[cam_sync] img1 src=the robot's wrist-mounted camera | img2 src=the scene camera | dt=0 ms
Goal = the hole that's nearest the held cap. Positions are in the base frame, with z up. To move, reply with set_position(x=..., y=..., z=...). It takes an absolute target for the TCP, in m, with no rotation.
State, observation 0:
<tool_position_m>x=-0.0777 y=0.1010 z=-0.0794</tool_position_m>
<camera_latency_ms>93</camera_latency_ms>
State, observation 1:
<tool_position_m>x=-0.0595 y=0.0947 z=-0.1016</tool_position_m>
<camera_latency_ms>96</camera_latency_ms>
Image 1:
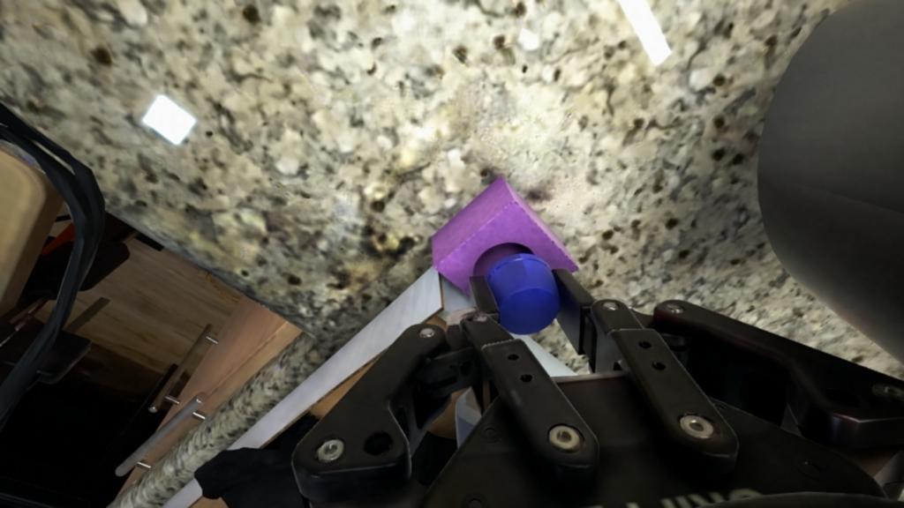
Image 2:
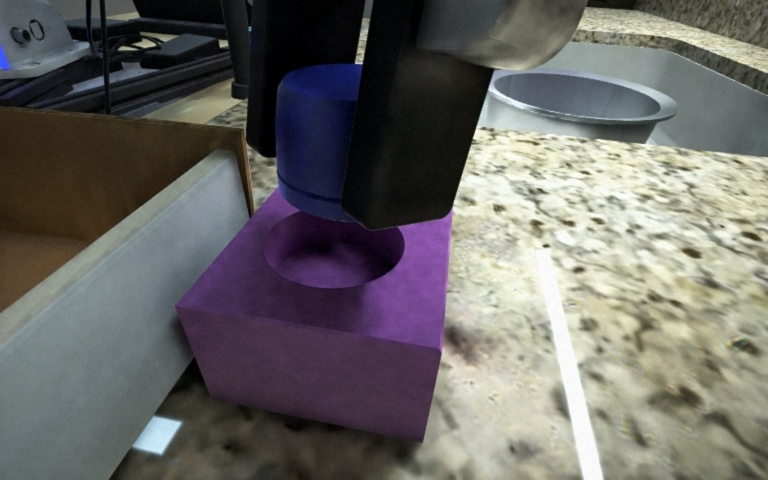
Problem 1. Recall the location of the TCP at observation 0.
x=-0.0777 y=0.1010 z=-0.0794
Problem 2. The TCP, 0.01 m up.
set_position(x=-0.0595, y=0.0947, z=-0.0916)
